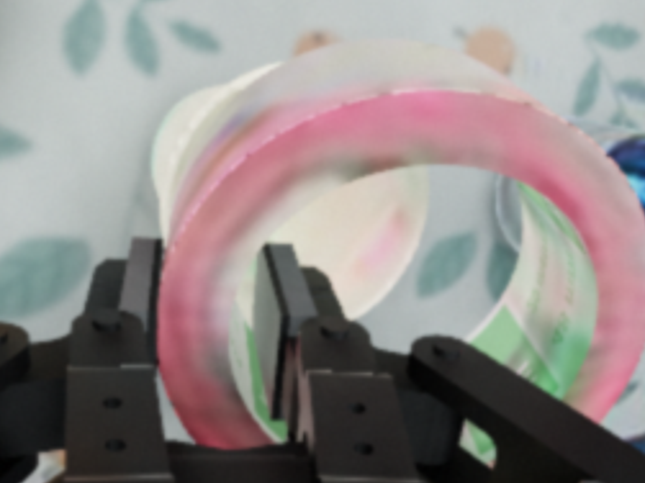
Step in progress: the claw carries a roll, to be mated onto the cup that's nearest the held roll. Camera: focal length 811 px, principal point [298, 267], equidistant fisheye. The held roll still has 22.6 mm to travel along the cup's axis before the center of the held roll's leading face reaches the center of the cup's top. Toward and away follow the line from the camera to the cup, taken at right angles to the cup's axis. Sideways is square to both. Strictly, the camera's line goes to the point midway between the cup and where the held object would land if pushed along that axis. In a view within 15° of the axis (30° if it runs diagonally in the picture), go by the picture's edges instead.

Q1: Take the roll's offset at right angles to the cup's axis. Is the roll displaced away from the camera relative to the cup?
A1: Yes
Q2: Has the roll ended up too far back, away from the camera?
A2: Yes
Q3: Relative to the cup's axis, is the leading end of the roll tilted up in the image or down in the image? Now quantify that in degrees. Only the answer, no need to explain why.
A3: 16° up
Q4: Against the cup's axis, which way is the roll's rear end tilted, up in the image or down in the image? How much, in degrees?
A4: 16° down
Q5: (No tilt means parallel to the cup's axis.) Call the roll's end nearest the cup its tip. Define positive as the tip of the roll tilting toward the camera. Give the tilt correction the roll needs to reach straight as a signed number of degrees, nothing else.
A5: 7
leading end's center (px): [378, 248]
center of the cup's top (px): [303, 204]
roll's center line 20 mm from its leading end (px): [395, 285]
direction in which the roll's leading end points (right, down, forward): [-0.11, -0.45, 0.89]
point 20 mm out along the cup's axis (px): [333, 222]
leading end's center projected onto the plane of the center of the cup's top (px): [342, 226]
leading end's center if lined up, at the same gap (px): [337, 224]
